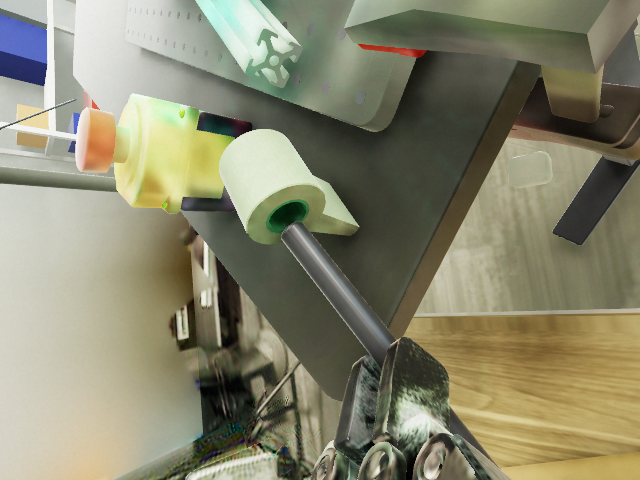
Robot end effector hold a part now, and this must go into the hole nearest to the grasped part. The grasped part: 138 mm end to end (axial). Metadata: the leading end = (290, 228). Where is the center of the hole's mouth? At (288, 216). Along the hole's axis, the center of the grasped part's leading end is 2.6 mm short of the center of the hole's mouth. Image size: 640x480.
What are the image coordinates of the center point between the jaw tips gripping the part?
(402, 367)
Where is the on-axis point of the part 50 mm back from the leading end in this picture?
(368, 327)
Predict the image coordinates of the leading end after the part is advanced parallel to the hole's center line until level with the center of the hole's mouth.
(287, 223)
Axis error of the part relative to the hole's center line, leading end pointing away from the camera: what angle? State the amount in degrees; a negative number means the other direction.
-13.3
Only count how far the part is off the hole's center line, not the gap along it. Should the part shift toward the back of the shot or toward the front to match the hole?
Toward the front
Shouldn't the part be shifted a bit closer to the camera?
Yes
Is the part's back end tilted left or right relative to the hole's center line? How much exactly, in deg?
Right, 8.5°
